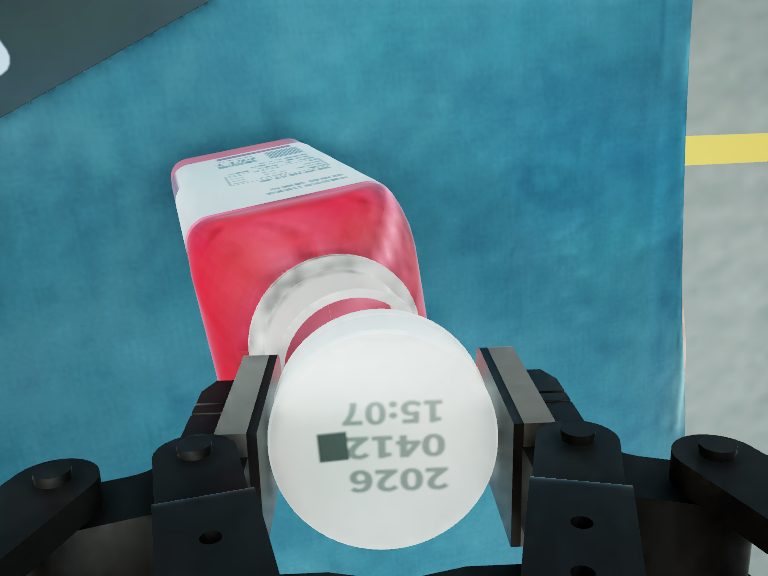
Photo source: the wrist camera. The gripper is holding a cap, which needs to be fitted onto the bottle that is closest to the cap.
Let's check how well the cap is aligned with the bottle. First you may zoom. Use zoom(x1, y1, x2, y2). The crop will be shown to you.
zoom(180, 156, 600, 576)
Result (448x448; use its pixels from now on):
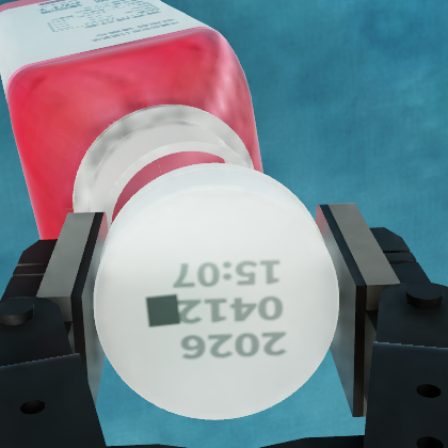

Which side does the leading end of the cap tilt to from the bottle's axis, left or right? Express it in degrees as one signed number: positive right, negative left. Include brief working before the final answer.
Leading end at (213, 273)
10 mm back along its center line: (215, 292)
If it were straight, that would be at (230, 297)
The difference has a component of 14.1 px left
At about 5.8 px/mm, that's 14.1 / 5.8 = 2.4 mm
Its tail end leans asin(2.4 / 10) = 14° that way, so its leading end points right
Final answer: 14

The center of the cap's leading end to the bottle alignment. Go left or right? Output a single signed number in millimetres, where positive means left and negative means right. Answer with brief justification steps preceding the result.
Leading end at (213, 273), bottle at (186, 223)
Gap along the axis ≈ 18.9 mm
Pushed straight on, it lands at (187, 234)
Its miss has a component of 1.6 px right
Scale that way ≈ 4.93 px/mm
Offset = 1.6 / 4.93 = 0.3 mm
Final answer: 0.3

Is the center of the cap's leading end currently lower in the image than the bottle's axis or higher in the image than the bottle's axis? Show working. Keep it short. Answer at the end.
Leading end at (213, 273), bottle at (186, 223)
Gap along the axis ≈ 18.9 mm
Pushed straight on, it lands at (187, 234)
Its miss has a component of 10.8 px down in the image
Scale that way ≈ 4.71 px/mm
Offset = 10.8 / 4.71 = 2.3 mm
Final answer: lower

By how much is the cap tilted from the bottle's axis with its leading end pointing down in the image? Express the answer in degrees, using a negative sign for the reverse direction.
6
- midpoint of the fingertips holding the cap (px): (214, 268)
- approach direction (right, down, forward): [-0.28, -0.26, 0.92]
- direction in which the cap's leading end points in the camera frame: [-0.03, -0.17, 0.98]
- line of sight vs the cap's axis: 19 degrees
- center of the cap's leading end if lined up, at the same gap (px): (212, 261)
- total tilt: 15 degrees
